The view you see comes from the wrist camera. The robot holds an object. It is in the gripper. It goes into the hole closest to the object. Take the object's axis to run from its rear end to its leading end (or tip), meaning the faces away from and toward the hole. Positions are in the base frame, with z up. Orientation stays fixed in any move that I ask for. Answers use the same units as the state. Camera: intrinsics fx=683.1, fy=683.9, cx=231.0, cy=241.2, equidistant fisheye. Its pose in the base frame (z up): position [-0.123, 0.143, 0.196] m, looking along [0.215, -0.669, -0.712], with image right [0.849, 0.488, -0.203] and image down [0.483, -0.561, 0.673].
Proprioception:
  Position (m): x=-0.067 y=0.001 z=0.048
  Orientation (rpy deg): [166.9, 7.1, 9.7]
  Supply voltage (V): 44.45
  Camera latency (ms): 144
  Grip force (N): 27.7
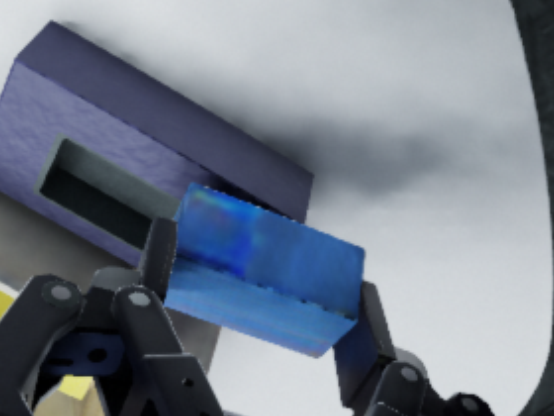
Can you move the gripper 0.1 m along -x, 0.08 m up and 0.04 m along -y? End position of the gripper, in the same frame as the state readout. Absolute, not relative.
x=-0.167 y=-0.039 z=0.128
